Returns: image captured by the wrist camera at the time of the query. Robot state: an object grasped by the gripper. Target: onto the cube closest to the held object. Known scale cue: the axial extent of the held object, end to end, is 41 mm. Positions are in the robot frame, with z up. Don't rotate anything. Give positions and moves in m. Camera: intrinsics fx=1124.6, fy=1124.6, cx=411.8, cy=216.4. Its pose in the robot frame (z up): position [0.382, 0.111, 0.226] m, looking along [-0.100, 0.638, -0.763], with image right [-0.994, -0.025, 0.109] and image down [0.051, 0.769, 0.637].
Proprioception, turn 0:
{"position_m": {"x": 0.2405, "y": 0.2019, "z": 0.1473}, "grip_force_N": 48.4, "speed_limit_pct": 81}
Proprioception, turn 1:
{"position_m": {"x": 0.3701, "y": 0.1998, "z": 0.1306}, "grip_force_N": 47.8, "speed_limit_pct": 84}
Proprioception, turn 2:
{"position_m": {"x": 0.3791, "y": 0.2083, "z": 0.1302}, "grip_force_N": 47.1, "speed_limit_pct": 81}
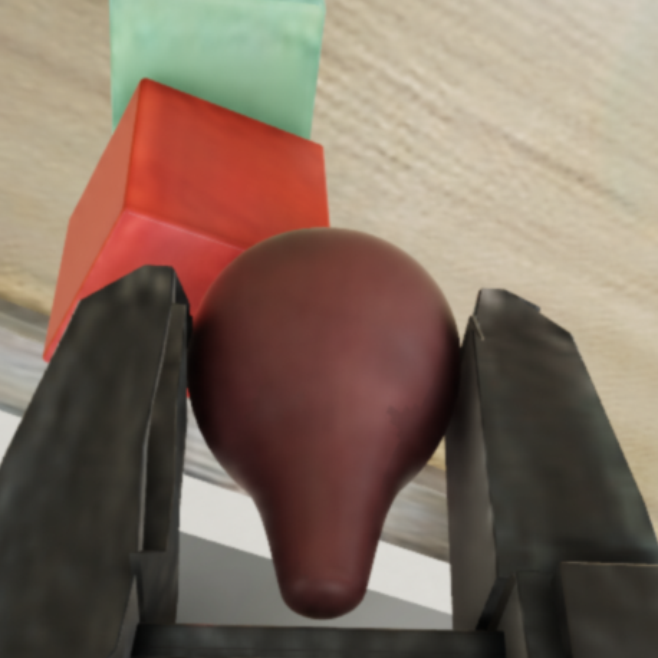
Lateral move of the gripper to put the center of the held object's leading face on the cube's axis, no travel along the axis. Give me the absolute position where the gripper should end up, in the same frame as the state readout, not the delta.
{"x": 0.3970, "y": 0.2147, "z": 0.1302}
